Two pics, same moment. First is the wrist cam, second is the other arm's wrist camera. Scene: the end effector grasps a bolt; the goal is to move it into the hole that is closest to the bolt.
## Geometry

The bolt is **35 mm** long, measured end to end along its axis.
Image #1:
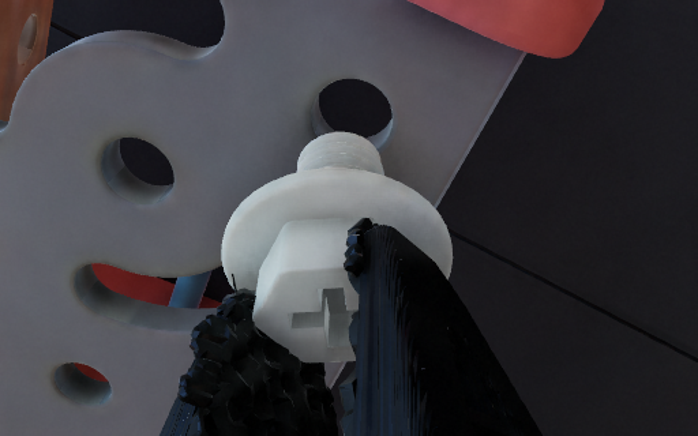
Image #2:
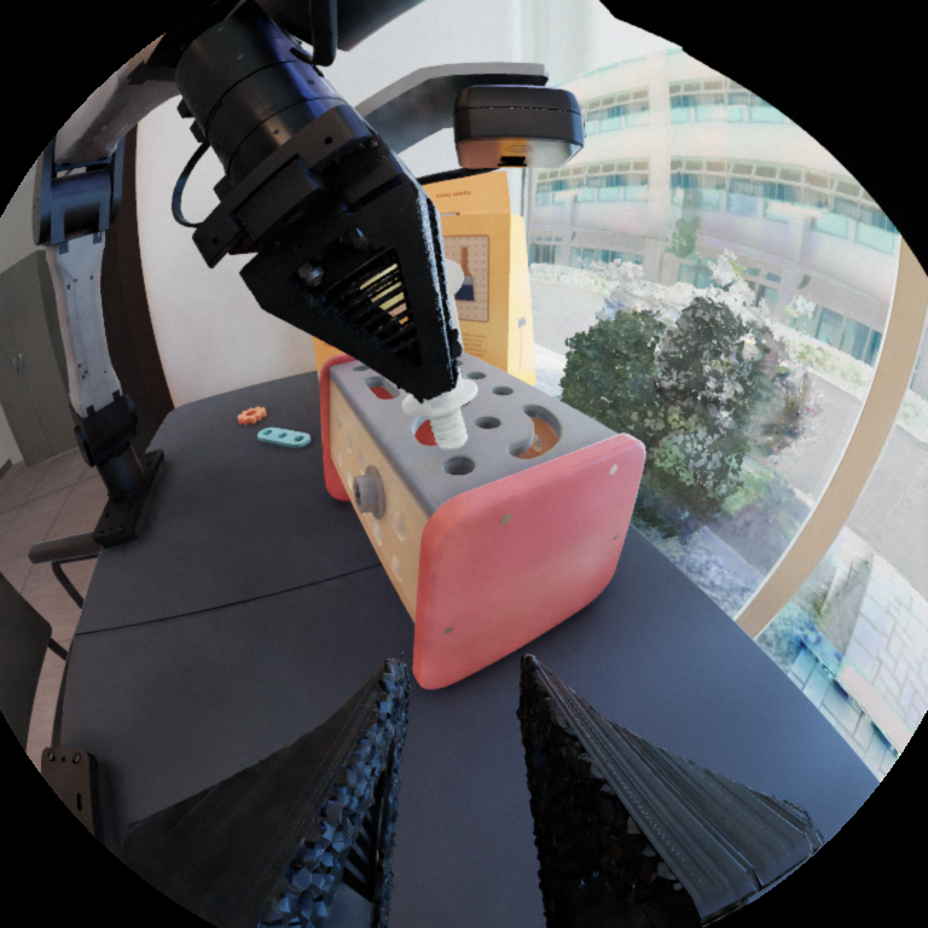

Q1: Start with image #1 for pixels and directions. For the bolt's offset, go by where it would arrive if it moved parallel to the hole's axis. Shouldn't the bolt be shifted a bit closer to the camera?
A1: Yes
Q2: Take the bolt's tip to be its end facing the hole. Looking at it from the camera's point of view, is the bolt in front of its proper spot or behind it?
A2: behind
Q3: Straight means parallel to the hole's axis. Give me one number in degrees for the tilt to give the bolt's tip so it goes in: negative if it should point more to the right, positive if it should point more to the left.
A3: -10°
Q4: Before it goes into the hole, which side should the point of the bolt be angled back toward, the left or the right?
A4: It should be angled back toward the right.
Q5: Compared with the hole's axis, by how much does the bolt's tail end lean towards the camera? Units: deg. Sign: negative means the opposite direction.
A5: -10
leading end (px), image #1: (341, 159)
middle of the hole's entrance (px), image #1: (351, 119)
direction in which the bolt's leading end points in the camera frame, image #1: [0.01, -0.68, 0.73]
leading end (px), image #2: (453, 443)
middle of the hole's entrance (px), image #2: (458, 465)
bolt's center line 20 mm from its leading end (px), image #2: (442, 405)
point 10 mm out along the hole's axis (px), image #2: (458, 447)
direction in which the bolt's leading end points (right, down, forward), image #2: [0.23, 0.83, 0.51]
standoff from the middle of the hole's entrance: 10.4 mm
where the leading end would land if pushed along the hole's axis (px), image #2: (453, 462)
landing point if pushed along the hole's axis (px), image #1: (349, 136)
